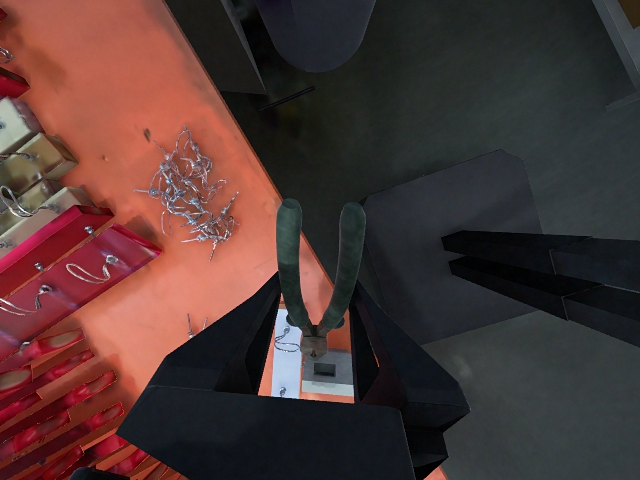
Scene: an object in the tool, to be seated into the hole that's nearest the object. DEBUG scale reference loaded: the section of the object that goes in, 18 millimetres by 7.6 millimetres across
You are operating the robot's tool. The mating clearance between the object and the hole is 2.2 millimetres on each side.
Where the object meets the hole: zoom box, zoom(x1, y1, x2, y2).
zoom(250, 300, 350, 400)
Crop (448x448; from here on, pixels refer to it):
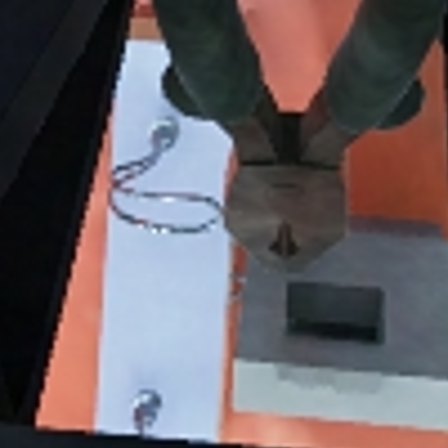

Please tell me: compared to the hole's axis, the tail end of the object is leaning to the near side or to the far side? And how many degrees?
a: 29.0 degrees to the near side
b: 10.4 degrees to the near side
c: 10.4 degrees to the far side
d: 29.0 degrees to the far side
b

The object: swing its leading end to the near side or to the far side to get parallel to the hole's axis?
Near side

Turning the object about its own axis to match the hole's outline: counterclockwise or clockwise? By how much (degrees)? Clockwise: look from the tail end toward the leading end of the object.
Clockwise, 1.8 degrees

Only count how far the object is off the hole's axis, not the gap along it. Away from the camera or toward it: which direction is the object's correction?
Toward the camera.

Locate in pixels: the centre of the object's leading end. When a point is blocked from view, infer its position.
(283, 261)

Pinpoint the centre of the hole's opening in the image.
(335, 311)

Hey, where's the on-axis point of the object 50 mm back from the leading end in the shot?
(290, 151)

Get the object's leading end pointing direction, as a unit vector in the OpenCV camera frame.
[-0.05, 0.78, 0.62]

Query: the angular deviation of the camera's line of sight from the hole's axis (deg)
28.8 degrees

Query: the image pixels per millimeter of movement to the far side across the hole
4.6

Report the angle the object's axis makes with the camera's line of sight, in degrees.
20.4 degrees

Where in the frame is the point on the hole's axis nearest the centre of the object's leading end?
(339, 275)

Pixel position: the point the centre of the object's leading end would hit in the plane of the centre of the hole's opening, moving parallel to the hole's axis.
(280, 297)
